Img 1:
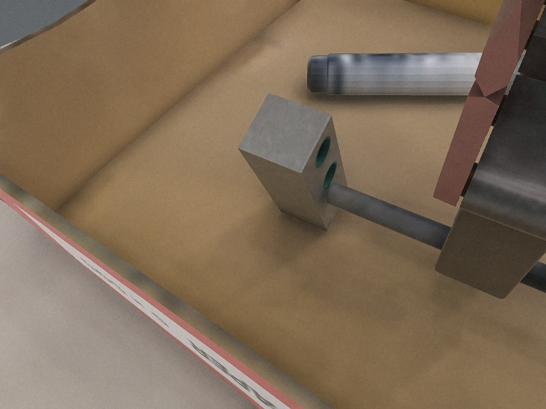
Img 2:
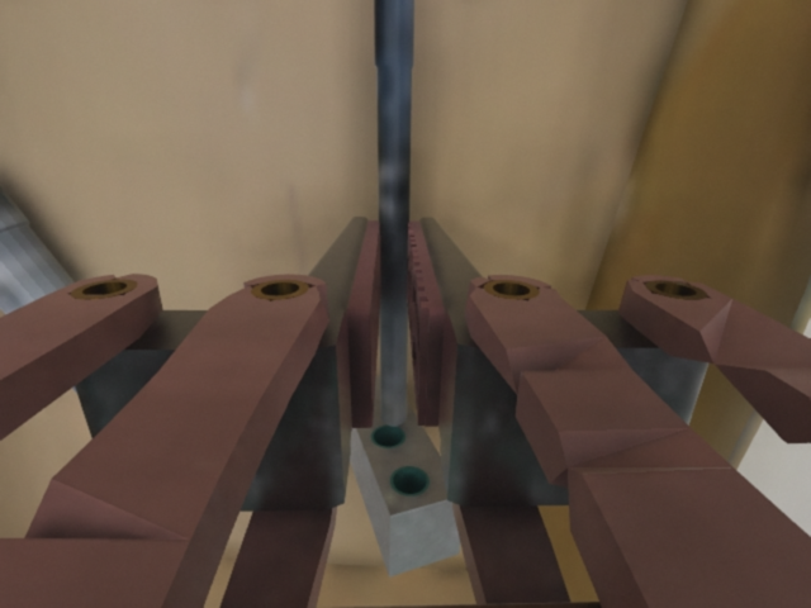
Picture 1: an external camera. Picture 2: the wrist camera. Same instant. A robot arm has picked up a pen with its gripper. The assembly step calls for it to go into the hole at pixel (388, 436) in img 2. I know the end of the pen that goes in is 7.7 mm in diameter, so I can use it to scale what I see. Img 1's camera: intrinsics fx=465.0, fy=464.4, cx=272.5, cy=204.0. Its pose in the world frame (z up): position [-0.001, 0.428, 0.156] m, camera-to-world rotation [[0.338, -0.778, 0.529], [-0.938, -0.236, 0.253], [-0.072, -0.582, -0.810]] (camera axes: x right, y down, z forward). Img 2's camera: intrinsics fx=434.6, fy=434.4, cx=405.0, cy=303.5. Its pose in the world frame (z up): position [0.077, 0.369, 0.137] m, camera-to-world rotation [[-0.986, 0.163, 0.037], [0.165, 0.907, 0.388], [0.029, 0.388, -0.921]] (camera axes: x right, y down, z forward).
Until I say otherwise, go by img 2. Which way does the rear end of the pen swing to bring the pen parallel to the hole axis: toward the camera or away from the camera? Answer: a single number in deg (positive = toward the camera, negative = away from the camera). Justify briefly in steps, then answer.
Leading end at (393, 420)
50 mm back along its center line: (394, 259)
If it were straight, that would be at (396, 260)
The difference has a component of 0.3 px away from the camera
At about 1.15 px/mm, that's 0.3 / 1.15 = 0.3 mm
Its rear end leans asin(0.3 / 50) = 0° that way
Final answer: 0
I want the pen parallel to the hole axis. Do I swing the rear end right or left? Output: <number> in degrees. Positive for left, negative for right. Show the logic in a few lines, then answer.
Leading end at (393, 420)
50 mm back along its center line: (394, 259)
If it were straight, that would be at (396, 260)
The difference has a component of 2.5 px left
At about 3.9 px/mm, that's 2.5 / 3.9 = 0.6 mm
Its rear end leans asin(0.6 / 50) = 1° that way, so its leading end points right
Final answer: -1
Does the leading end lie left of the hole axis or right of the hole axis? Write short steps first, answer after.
Leading end at (393, 420), hole at (388, 436)
Gap along the axis ≈ 0.5 mm
Pushed straight in, it lands at (393, 421)
Its miss has a component of 5.3 px right
Scale that way ≈ 3.4 px/mm
Offset = 5.3 / 3.4 = 1.6 mm
Final answer: Right
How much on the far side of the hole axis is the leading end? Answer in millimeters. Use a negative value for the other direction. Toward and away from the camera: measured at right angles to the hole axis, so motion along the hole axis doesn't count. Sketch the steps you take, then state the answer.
Img 2: leading end at (393, 420), hole at (388, 436)
Img 1: leading end at (328, 191), hole at (330, 175)
Let g be the gap along the axis, d the offset away from img 2's camera, and s the offset to the right in img 2
s ≈ 1.6 mm
In img 2 it looks 4.7 mm out along the axis: 0.77 g + 0.64 d = 4.7
In img 1 it looks 5.3 mm across the axis (down is positive): 0.6 d + 0.8 s = 5.3
Solving: g = 0.5 mm, d = 6.7 mm
Final answer: 6.7
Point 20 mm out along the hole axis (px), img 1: (387, 198)
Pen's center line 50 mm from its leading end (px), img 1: (479, 252)
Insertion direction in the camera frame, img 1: [-0.86, -0.38, 0.35]
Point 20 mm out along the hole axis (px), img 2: (389, 376)
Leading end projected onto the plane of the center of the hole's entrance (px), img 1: (327, 191)
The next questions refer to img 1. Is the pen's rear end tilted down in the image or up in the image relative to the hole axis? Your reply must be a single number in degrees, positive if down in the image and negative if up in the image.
0
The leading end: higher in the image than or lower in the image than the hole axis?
Lower
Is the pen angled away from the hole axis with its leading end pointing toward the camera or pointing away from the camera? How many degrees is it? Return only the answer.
Toward, 1°
